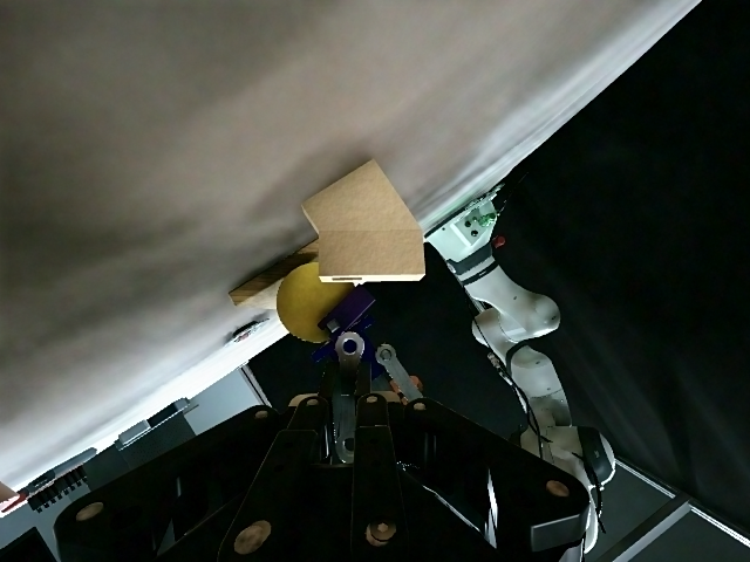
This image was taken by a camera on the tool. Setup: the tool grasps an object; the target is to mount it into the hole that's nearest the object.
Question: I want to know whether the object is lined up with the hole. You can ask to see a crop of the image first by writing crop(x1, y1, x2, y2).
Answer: crop(240, 240, 440, 440)
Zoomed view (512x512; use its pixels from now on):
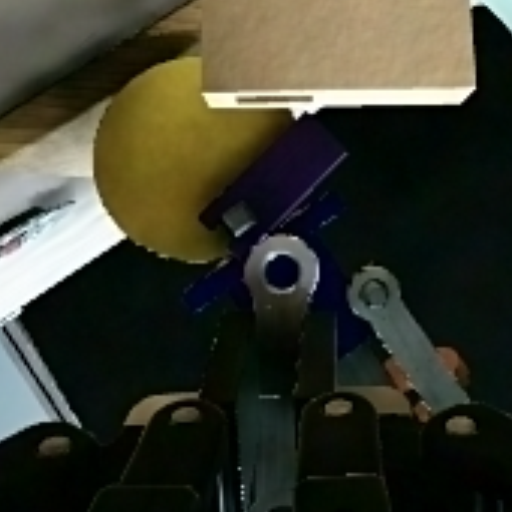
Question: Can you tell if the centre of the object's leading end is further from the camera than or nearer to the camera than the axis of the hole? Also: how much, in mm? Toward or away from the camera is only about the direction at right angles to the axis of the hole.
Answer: Can't tell exactly from this view: probably between 4.0 mm nearer and 8.0 mm further. I'd look again from closer, or from another side.
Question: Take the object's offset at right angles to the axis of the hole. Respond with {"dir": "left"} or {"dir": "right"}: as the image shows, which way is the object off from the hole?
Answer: {"dir": "right"}
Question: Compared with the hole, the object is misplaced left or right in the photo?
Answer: Right
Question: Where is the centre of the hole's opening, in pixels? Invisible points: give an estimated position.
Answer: (273, 99)
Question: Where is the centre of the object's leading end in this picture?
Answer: (282, 235)
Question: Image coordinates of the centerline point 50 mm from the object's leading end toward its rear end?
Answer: (284, 475)
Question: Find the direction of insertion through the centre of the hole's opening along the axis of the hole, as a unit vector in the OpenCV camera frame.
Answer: [-0.03, -0.97, 0.23]
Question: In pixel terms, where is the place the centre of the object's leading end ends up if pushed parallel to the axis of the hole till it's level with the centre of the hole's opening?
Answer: (280, 103)
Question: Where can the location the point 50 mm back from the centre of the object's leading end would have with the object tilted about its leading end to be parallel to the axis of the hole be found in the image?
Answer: (284, 478)
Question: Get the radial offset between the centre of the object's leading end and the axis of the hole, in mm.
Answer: 4.0 mm
